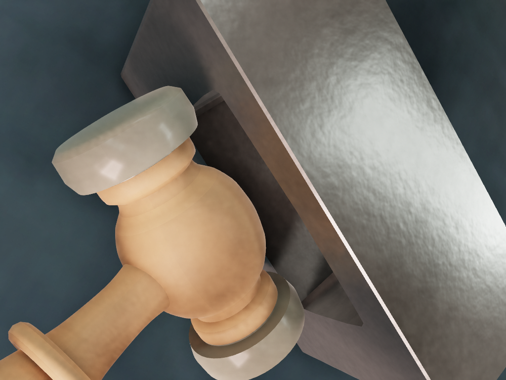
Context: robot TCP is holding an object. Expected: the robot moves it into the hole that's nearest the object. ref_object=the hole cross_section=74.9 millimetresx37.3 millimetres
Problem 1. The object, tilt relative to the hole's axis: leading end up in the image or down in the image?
up
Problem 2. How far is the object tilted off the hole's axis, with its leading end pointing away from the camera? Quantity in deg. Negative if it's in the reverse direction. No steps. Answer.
12
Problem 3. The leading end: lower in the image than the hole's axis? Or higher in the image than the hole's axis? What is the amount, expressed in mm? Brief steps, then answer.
Leading end at [234, 197], hole at [265, 216]
Gap along the axis ≈ 4.7 mm
Pushed straight in, it lands at [246, 188]
Its miss has a component of 33.6 px up in the image
Scale that way ≈ 3.48 px/mm
Offset = 33.6 / 3.48 = 9.7 mm
=> higher, 9.7 mm
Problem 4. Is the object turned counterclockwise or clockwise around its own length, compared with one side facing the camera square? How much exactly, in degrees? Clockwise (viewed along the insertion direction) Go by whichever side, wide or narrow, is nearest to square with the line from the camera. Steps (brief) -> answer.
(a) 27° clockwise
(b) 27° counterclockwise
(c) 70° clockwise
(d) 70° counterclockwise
Across its leading end, its midline runs from [172, 88] to [283, 285]
Square to the camera, that would run from [149, 111] to [318, 283]
So it's rolled about 27° clockwise
=> a
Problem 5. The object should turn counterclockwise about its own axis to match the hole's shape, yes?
yes
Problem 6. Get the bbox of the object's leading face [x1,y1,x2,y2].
[172, 88, 286, 285]
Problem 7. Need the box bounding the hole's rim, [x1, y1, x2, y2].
[177, 83, 370, 331]
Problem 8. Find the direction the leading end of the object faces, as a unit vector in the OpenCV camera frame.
[0.58, -0.58, 0.57]
